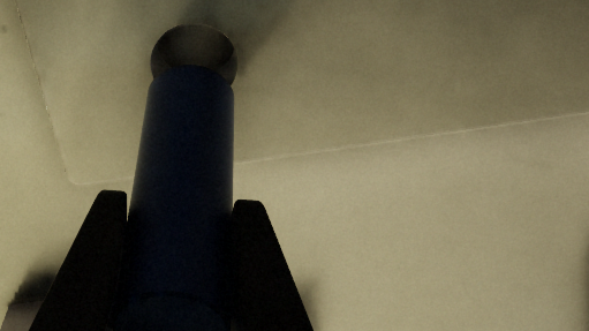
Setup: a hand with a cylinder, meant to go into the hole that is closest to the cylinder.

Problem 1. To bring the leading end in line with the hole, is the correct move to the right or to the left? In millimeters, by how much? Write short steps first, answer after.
Leading end at (190, 97), hole at (194, 64)
Gap along the axis ≈ 9.0 mm
Pushed straight in, it lands at (192, 78)
Its miss has a component of 0.7 px to the left
Scale that way ≈ 5.12 px/mm
Offset = 0.7 / 5.12 = 0.1 mm
=> Right, 0.1 mm
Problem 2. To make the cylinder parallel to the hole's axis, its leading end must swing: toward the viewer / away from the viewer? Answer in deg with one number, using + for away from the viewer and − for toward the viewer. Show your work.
Leading end at (190, 97)
30 mm back along its center line: (180, 221)
If it were straight, that would be at (184, 184)
The difference has a component of 41.1 px away from the viewer
At about 5.57 px/mm, that's 41.1 / 5.57 = 7.4 mm
Its tail end leans asin(7.4 / 30) = 14° that way, so its leading end points toward the viewer
=> 14
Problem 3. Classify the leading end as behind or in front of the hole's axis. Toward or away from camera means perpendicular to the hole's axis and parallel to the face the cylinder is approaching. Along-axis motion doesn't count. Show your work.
Leading end at (190, 97), hole at (194, 64)
Gap along the axis ≈ 9.0 mm
Pushed straight in, it lands at (192, 78)
Its miss has a component of 13.9 px away from the viewer
Scale that way ≈ 4.71 px/mm
Offset = 13.9 / 4.71 = 3.0 mm
=> Behind
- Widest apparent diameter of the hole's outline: 86 px
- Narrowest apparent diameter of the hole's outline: 79 px
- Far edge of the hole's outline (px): (191, 103)
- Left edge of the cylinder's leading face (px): (147, 94)
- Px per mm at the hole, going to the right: 5.1
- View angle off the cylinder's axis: 40°
